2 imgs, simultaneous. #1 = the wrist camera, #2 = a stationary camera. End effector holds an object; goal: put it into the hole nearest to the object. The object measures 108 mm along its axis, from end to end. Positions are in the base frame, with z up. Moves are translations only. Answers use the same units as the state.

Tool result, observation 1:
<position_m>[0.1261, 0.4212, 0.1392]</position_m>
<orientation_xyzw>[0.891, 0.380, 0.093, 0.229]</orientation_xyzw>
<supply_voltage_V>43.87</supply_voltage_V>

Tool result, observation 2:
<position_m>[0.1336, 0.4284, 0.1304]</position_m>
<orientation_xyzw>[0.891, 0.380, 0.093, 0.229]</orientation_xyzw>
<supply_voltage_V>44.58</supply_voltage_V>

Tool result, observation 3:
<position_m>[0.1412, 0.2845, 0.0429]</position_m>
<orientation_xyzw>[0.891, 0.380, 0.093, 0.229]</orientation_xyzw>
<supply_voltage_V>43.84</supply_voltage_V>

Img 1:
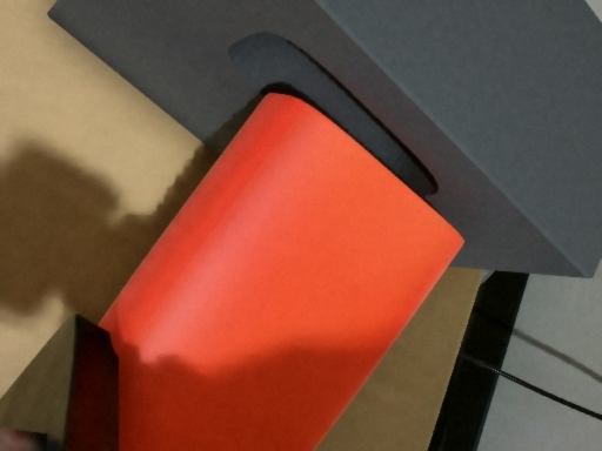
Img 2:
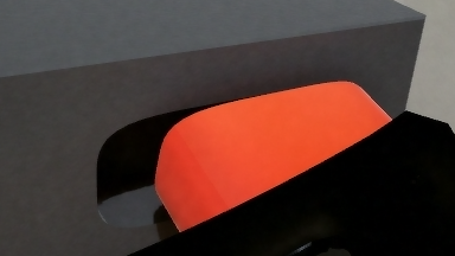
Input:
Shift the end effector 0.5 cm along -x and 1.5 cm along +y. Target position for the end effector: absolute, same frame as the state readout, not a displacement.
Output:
[0.1362, 0.2995, 0.0429]
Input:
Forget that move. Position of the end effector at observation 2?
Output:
[0.1336, 0.4284, 0.1304]
